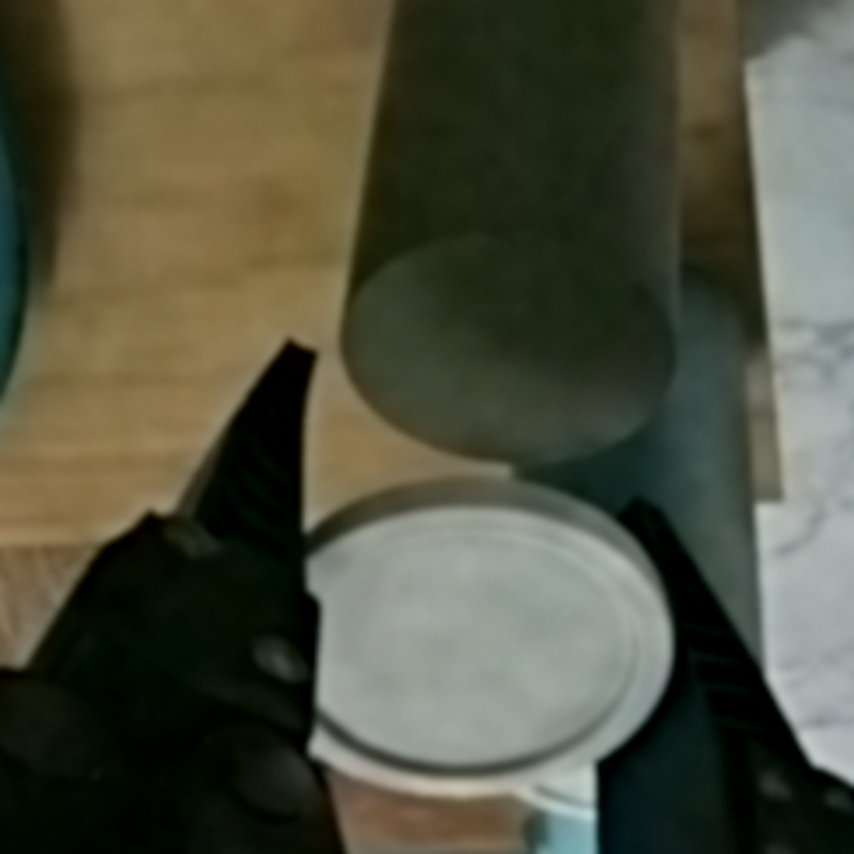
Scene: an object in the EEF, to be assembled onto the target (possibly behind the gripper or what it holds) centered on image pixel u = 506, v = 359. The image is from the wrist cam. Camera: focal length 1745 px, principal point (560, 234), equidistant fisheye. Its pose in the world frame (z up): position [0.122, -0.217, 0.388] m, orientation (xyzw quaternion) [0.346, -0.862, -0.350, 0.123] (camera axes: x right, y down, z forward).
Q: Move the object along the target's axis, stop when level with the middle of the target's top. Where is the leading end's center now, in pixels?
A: (481, 395)
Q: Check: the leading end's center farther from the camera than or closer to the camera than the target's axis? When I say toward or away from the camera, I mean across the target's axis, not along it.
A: farther
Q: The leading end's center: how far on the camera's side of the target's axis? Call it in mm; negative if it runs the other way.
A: -6.5
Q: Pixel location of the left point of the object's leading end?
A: (259, 622)
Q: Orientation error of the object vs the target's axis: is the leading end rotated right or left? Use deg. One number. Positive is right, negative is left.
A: -4.3
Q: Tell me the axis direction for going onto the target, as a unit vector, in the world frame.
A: [0.00, 0.00, -1.00]
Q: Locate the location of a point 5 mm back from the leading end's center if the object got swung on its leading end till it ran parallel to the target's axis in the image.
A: (460, 669)
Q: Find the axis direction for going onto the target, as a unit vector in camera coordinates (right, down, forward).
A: [0.03, -0.69, 0.73]
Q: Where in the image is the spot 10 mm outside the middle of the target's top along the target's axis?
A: (502, 426)
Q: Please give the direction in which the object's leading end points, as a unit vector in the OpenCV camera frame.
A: [-0.06, -0.51, 0.86]
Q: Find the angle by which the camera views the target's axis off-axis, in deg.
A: 47.7
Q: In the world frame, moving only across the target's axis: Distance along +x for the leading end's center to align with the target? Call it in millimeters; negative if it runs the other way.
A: 2.1
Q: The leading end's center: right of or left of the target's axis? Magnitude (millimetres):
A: 2.5 mm left
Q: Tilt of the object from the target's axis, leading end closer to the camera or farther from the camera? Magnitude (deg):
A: 13.3° farther
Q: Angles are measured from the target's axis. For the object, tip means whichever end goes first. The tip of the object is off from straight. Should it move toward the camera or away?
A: toward
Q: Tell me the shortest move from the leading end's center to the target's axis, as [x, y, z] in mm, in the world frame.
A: [2.1, -6.7, 0.0]
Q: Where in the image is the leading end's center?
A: (463, 629)
